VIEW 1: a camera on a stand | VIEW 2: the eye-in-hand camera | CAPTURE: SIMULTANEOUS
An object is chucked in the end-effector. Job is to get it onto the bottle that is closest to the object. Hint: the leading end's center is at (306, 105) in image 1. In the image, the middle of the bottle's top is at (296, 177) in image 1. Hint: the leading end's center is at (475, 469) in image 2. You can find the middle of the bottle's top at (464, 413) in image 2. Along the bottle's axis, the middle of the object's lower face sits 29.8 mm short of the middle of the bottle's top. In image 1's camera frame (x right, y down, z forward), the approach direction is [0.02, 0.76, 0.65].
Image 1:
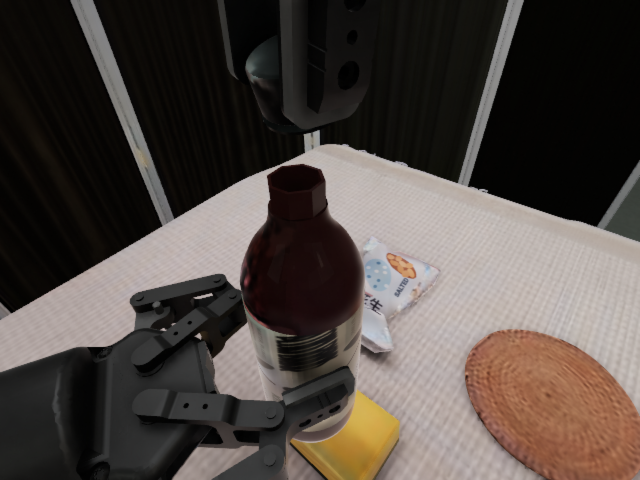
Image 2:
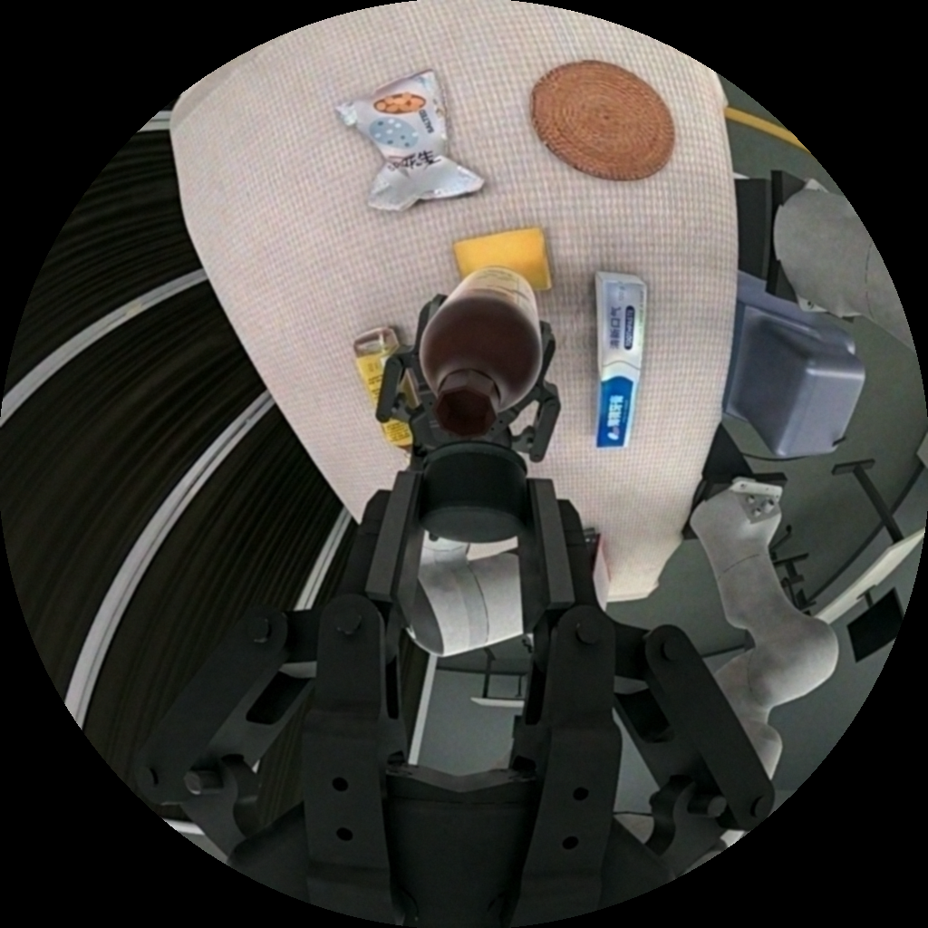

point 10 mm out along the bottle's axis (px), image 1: (294, 154)
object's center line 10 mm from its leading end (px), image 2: (473, 501)
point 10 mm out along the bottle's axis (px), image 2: (459, 430)
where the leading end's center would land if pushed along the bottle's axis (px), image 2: (484, 412)
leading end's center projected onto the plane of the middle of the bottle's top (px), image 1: (309, 184)
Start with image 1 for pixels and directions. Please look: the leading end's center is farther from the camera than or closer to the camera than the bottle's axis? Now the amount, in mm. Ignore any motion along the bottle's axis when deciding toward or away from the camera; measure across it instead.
6 mm closer
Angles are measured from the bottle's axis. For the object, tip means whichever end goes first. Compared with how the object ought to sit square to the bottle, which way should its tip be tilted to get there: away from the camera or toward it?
Toward it
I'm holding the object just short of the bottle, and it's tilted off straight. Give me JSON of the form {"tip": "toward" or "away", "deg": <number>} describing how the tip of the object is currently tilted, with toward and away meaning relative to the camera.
{"tip": "away", "deg": 12}
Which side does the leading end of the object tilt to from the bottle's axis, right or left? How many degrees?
11° right
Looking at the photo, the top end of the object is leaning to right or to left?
left
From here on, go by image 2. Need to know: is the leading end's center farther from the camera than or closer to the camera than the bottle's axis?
closer
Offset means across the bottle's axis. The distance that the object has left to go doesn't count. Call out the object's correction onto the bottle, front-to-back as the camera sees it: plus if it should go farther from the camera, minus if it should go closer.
+3 mm
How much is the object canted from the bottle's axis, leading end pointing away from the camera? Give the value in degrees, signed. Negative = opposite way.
-15
